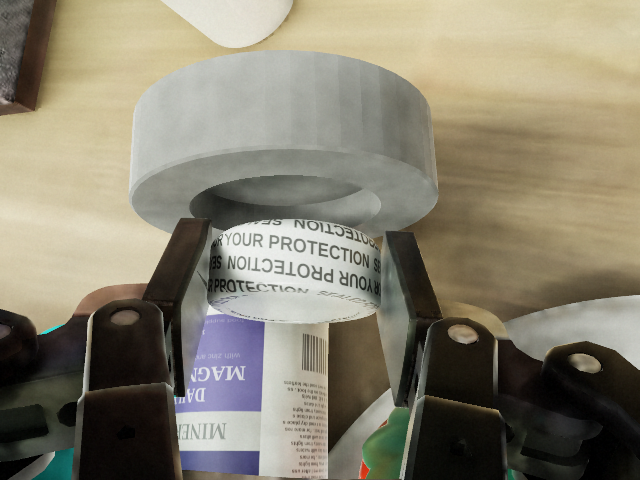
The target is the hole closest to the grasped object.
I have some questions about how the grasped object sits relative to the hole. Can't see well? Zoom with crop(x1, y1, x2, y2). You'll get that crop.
crop(130, 70, 520, 460)
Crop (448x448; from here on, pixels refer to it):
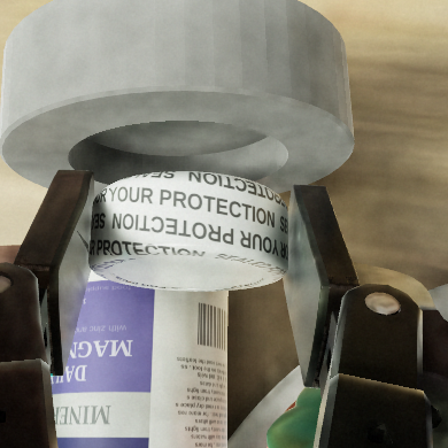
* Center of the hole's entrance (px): [179, 161]
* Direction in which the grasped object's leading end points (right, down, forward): [0.02, -0.95, 0.32]
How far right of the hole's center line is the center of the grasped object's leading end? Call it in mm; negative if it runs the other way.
2
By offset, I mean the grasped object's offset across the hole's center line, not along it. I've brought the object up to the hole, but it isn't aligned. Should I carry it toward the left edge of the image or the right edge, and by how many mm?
The left edge, 2 mm
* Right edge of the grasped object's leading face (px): [285, 204]
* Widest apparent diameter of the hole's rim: 220 px
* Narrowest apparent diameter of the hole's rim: 71 px
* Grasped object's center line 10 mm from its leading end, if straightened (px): [192, 249]
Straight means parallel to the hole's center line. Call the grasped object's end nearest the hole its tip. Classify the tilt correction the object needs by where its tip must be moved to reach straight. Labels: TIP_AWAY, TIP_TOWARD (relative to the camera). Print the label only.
TIP_TOWARD
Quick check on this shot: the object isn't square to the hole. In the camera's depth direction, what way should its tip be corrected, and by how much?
Toward the camera, 2.5°
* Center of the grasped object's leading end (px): [191, 201]
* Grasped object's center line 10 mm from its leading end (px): [189, 248]
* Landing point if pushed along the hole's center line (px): [190, 160]
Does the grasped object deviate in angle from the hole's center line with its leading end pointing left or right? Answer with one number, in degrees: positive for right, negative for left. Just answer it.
3.0
